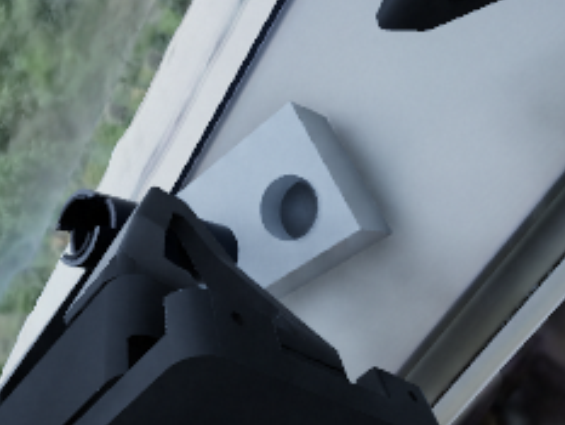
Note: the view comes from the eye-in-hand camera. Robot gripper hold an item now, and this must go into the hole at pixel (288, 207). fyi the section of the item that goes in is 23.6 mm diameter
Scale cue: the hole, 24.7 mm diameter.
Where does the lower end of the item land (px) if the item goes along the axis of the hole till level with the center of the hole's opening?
[237, 256]
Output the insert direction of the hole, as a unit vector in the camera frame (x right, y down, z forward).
[0.63, 0.07, 0.77]
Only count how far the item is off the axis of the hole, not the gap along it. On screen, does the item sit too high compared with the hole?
No
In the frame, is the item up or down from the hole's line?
It's down from the line in the frame.
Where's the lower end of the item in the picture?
[216, 255]
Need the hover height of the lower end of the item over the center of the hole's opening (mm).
13.9 mm
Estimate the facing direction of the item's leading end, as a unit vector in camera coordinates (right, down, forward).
[0.70, 0.19, 0.69]
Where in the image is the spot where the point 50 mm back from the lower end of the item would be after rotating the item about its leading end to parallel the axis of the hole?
[114, 253]
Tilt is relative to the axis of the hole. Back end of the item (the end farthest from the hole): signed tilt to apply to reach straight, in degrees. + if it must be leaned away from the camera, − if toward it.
-7°
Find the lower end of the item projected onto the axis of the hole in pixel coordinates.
[267, 204]
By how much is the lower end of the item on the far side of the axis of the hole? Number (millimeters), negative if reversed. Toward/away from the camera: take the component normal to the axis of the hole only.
20.9
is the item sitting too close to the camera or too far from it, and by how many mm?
too far from the camera, 20.9 mm
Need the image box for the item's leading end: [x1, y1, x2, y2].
[194, 224, 240, 287]
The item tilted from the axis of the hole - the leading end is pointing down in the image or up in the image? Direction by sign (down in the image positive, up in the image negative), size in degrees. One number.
7
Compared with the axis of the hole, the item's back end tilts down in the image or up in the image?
Up
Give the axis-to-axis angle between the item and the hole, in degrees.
9°
